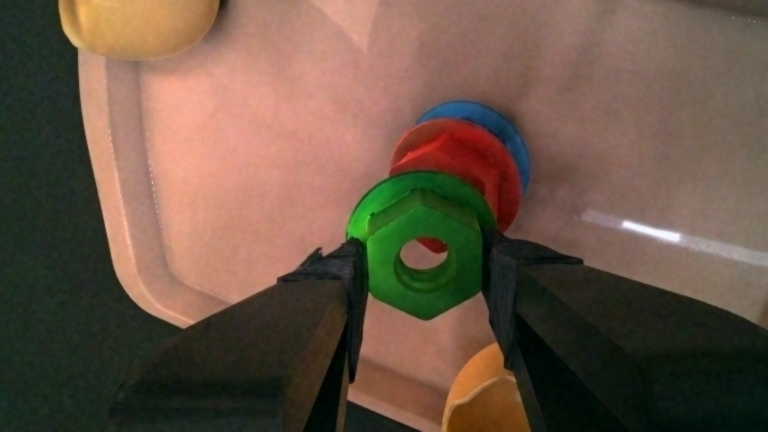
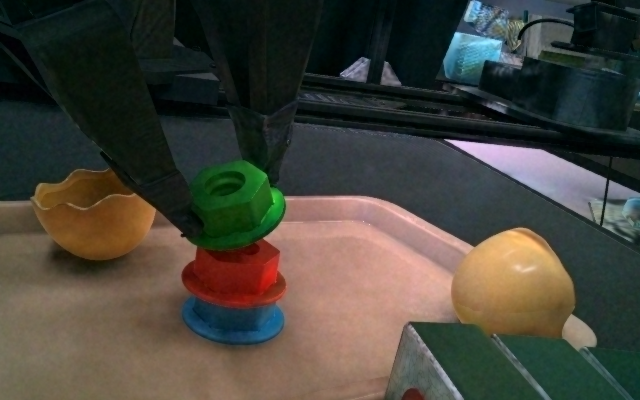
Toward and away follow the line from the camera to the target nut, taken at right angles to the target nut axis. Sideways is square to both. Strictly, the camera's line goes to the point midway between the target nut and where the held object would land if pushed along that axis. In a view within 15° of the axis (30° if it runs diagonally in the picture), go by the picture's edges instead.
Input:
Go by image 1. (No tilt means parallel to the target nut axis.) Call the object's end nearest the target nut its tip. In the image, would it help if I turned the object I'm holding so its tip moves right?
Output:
Yes

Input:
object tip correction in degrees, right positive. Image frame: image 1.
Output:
18

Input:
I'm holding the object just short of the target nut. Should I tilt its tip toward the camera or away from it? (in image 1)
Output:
Toward the camera.

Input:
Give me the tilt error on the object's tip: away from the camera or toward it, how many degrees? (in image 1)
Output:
Away from the camera, 20°

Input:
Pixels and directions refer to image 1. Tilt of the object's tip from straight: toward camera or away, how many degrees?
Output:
Away, 20°

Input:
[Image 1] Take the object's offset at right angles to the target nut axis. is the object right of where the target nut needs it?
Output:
yes

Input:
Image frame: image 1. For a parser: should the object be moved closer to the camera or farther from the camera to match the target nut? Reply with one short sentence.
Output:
It should be moved closer to the camera.
